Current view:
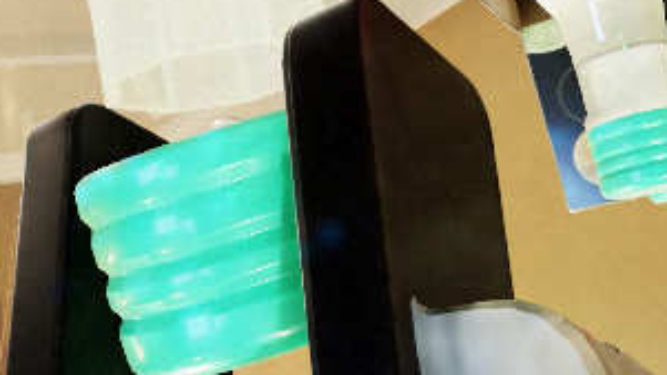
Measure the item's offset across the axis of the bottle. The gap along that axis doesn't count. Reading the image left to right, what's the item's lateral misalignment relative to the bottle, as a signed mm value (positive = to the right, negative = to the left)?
-1 mm
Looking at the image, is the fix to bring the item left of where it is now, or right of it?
The fix is to bring it right.
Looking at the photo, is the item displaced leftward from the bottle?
Yes
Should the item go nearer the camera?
Yes
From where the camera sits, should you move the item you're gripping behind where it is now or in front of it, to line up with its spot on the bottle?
In front
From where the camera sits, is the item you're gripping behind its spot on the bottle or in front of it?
Behind
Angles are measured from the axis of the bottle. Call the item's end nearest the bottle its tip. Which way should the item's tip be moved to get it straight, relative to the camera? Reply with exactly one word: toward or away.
away
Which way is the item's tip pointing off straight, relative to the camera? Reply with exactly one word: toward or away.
toward
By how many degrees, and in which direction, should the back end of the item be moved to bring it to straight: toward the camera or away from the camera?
9°, toward the camera
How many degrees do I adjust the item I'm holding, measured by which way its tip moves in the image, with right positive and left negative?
7°
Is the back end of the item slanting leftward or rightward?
It slants rightward.
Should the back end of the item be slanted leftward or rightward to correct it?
It should be slanted leftward.
